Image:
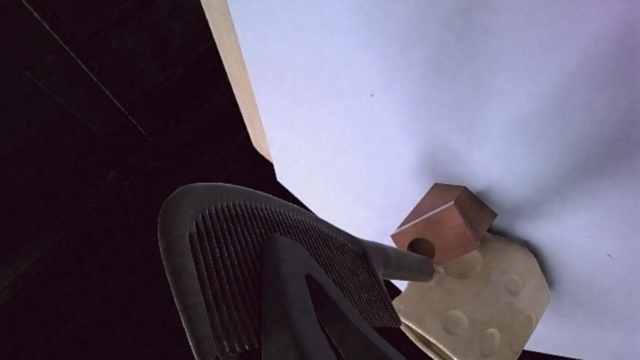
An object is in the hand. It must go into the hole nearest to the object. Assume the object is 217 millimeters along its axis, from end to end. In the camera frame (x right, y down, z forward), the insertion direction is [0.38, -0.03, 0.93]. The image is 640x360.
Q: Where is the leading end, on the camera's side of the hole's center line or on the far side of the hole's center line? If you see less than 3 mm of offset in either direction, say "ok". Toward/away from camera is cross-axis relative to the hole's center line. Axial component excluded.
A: far side
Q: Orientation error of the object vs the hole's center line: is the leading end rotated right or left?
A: right
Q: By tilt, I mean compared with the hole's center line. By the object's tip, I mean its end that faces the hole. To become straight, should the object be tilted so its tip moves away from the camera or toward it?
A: It should be tilted so its tip moves toward the camera.
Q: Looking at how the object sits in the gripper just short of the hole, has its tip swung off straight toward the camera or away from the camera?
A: Its tip has swung 12° away from the camera.
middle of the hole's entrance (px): (421, 250)
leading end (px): (425, 269)
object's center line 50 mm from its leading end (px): (400, 265)
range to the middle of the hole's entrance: 28.2 cm
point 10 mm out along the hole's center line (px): (419, 253)
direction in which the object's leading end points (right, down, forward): [0.55, 0.26, 0.79]
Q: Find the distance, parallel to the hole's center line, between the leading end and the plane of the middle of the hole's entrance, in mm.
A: Unclear when looking along the axis: about 0 to 27 mm. A look from the side would settle it.
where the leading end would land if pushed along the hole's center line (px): (426, 265)
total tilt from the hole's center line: 21°
